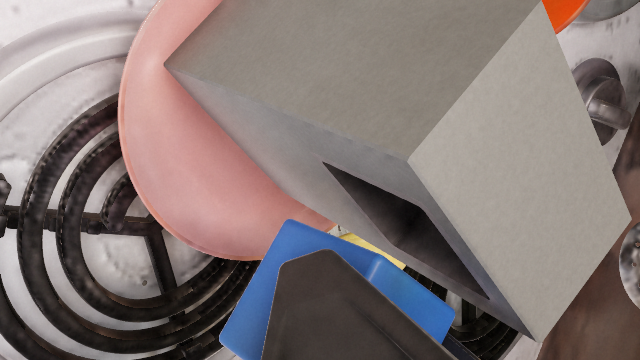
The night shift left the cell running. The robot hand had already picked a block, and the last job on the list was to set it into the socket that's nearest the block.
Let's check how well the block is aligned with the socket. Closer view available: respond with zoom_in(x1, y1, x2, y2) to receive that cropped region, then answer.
zoom_in(260, 40, 580, 360)
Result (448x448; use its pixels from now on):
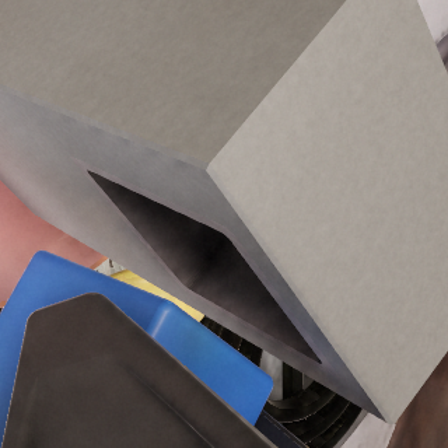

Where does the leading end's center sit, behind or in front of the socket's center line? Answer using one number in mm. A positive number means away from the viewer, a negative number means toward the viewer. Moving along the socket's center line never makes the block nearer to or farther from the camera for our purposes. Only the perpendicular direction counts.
+2.4

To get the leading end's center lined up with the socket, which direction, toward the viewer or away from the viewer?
toward

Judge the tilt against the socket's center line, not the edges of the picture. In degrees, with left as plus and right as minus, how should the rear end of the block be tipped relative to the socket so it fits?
+11°

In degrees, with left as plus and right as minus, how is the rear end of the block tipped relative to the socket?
-11°

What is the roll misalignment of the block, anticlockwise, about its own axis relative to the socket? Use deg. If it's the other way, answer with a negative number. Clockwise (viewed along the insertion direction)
-2
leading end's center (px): [156, 312]
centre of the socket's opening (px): [201, 265]
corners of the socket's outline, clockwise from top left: [83, 167], [225, 234], [324, 366], [184, 286]
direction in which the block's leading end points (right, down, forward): [0.48, -0.85, 0.19]
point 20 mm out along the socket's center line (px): [116, 369]
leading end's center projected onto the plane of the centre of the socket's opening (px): [195, 264]
